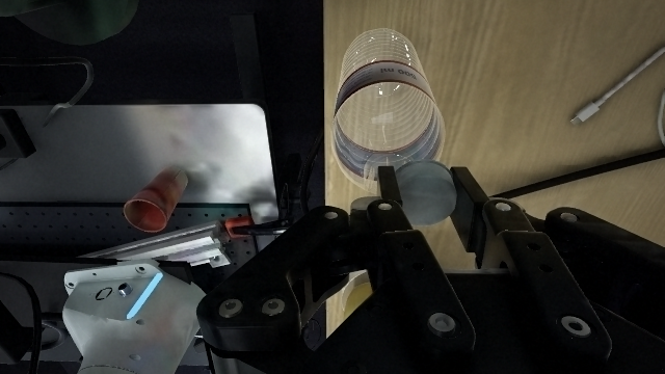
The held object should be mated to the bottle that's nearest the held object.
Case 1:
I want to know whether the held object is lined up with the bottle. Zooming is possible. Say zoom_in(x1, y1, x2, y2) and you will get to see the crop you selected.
zoom_in(300, 70, 500, 270)
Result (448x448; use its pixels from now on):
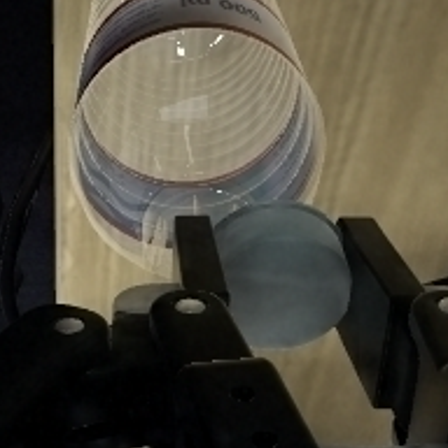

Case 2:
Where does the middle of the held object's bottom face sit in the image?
x=271, y=262

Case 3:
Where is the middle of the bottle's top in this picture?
x=204, y=263

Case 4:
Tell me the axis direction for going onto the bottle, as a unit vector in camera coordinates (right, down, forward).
[0.07, -0.57, 0.82]

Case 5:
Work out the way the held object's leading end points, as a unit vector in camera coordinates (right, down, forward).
[0.05, -0.56, 0.83]

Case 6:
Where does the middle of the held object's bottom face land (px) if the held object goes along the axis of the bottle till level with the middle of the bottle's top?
x=269, y=255

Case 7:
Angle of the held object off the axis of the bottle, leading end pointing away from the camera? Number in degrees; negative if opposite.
1
